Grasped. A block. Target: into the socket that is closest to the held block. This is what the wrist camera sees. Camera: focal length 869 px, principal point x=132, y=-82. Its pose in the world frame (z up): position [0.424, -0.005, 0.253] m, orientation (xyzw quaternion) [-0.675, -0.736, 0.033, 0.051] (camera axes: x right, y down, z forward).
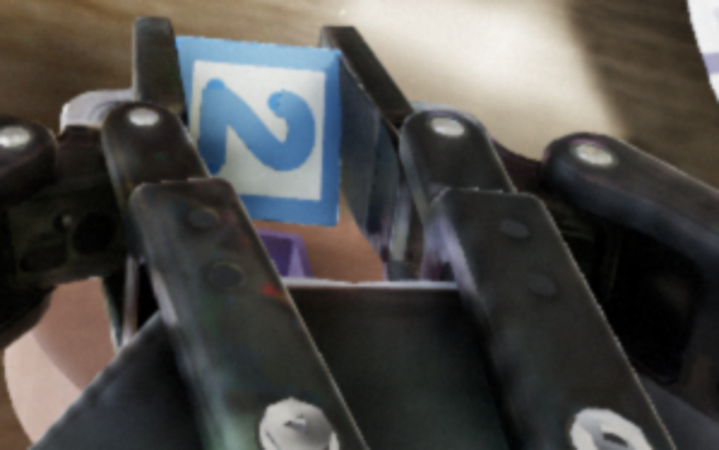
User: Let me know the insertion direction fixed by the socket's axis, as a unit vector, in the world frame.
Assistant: [0.93, -0.05, -0.36]

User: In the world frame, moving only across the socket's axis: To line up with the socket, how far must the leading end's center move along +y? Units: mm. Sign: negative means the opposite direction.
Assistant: 0

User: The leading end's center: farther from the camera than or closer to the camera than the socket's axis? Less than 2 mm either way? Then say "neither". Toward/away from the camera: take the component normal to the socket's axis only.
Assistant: neither

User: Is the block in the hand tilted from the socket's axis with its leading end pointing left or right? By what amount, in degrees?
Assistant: Right, 8°

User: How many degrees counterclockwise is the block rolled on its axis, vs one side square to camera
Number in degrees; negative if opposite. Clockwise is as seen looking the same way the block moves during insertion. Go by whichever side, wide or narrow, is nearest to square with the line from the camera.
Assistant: 9

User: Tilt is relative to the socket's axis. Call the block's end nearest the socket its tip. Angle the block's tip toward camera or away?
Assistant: away

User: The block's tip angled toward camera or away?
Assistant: toward

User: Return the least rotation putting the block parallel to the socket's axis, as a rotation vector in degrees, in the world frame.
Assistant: [1, 28, -3]
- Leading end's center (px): x=237, y=212
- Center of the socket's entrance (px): x=225, y=279
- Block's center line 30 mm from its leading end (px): x=246, y=51
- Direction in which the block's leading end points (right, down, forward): [-0.09, 0.97, -0.23]
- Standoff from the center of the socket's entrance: 15 mm
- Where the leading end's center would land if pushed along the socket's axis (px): x=224, y=278
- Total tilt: 28°
